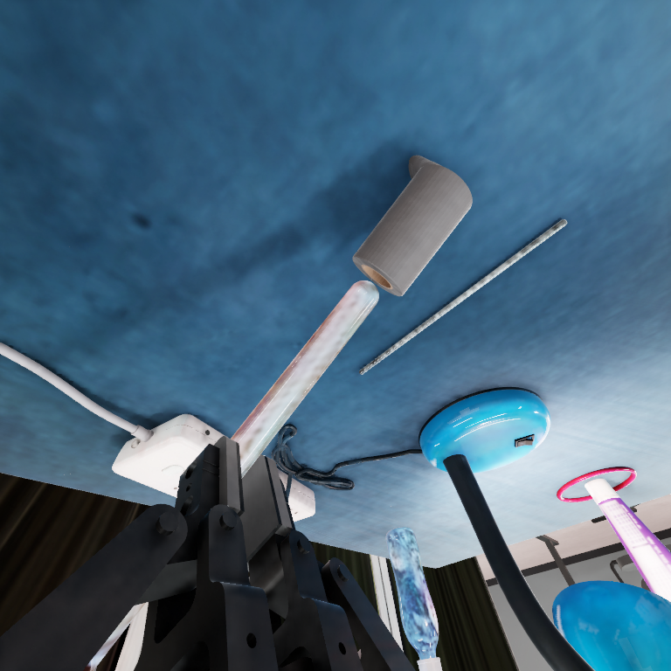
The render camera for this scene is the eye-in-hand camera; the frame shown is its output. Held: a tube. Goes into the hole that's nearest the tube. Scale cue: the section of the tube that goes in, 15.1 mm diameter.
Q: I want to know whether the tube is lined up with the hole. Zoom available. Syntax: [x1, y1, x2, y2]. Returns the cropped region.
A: [310, 240, 460, 390]
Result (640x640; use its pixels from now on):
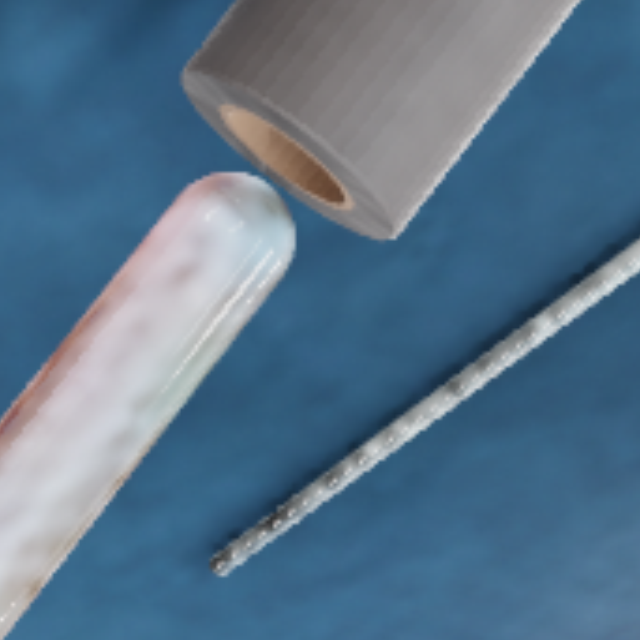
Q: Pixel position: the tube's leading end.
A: (267, 188)
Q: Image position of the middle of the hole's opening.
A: (285, 158)
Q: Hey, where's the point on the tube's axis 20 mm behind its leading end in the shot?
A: (163, 321)
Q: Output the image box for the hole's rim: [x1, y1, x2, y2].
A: [228, 111, 345, 204]
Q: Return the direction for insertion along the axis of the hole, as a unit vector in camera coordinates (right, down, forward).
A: [0.61, -0.79, -0.03]
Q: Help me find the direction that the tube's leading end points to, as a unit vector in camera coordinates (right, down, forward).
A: [0.61, -0.78, 0.12]
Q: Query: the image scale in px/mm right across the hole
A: 8.5
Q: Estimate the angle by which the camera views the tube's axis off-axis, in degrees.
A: 71
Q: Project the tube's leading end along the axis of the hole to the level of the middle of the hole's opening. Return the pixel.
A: (291, 157)
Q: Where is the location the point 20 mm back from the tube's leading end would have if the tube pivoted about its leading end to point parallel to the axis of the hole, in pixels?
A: (162, 325)
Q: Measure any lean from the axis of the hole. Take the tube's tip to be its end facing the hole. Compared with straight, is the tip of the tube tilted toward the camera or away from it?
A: The tip is tilted 8° away from the camera.
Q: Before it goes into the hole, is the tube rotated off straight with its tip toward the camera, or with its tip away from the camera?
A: It's rotated with its tip away from the camera.
